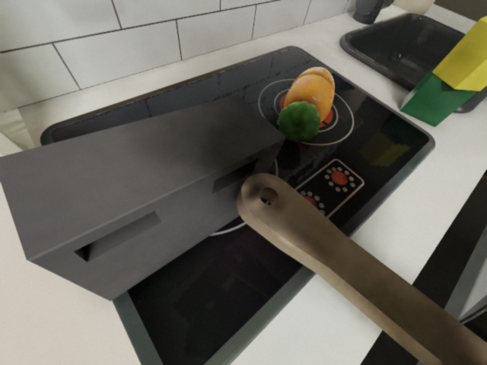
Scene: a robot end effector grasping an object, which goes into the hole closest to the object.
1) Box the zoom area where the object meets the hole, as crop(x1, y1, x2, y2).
crop(140, 105, 400, 365)
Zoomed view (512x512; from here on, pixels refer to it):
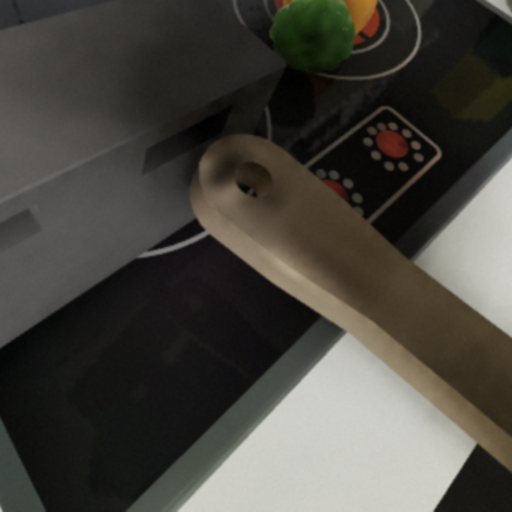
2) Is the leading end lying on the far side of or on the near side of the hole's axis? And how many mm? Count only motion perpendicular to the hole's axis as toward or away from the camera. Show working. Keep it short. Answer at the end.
Leading end at (205, 156), hole at (188, 139)
Gap along the axis ≈ 5.1 mm
Pushed straight in, it lands at (189, 138)
Its miss has a component of 0.5 px to the near side
Scale that way ≈ 1.96 px/mm
Offset = 0.5 / 1.96 = 0.3 mm
=> Near side, 0.3 mm
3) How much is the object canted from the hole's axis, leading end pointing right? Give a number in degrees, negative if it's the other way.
-8
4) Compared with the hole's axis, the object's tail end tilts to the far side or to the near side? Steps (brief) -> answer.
If it were straight, the object would be seen about 70° from end-on
It's seen about 79° from end-on
Its tail end leans 79 - 70 = 9° to the far side, so its leading end points to the near side
=> Far side
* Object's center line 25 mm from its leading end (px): (310, 241)
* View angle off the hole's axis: 67 deg
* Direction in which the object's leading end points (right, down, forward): [-0.76, -0.62, 0.20]
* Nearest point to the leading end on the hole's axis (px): (204, 157)
